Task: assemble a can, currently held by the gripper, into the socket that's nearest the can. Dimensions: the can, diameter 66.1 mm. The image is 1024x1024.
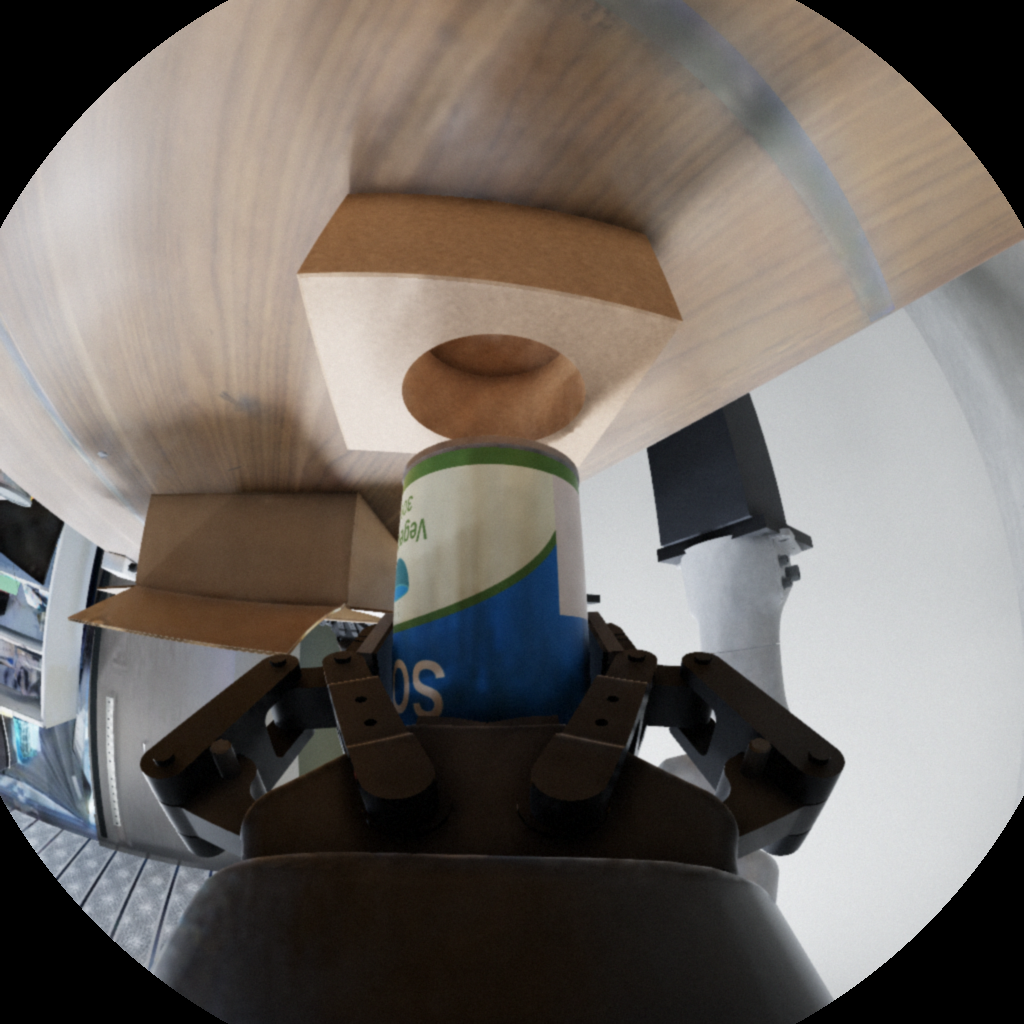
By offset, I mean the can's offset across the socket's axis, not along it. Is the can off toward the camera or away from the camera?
away from the camera

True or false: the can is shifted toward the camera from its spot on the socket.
False

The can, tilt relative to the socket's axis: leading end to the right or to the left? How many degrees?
left, 1°
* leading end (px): (490, 482)
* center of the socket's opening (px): (493, 399)
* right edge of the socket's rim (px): (583, 403)
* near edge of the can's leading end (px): (491, 434)
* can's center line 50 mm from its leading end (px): (490, 616)
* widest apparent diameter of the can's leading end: 175 px
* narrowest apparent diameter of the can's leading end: 79 px
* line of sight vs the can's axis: 64°
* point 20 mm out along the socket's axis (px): (492, 446)
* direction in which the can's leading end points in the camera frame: [-0.01, -0.93, 0.37]
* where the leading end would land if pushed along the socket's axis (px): (492, 426)
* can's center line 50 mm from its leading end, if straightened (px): (489, 616)
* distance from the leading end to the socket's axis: 18.2 mm
